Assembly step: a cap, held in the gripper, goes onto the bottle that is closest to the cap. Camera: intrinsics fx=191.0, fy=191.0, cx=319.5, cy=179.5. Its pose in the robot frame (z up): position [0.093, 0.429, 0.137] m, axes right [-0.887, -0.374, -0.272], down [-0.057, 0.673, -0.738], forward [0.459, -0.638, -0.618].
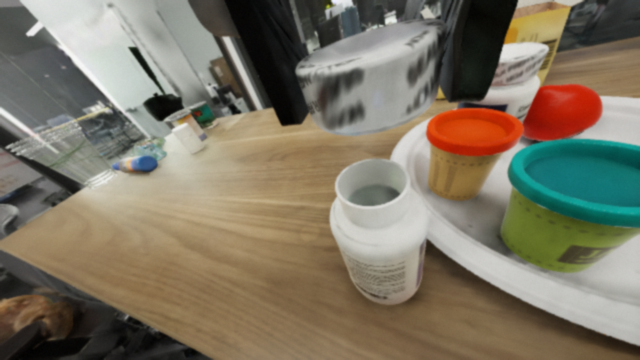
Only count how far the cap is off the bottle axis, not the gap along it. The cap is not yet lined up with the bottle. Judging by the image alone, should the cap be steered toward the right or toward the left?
Toward the left
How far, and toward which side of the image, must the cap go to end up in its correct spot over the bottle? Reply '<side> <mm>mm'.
left 3.1mm
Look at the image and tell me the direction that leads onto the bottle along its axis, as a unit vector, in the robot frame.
[0.00, 0.00, -1.00]
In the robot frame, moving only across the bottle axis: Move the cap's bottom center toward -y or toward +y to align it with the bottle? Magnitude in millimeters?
3.2 mm +y
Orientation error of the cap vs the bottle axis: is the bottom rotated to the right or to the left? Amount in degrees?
0 degrees
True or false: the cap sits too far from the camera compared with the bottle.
True
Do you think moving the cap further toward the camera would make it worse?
No
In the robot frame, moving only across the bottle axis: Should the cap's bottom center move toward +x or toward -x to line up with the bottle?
+x
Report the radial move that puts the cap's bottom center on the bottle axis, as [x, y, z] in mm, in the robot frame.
[2.3, 3.2, 0.0]
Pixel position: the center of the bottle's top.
[370, 180]
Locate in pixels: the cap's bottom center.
[369, 105]
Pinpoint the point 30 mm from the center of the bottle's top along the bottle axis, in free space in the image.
[360, 112]
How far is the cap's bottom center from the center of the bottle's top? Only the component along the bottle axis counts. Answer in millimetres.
30.4 mm
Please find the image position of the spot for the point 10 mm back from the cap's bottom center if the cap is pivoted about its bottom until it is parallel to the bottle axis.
[365, 72]
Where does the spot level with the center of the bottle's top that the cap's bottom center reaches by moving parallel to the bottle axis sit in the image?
[377, 175]
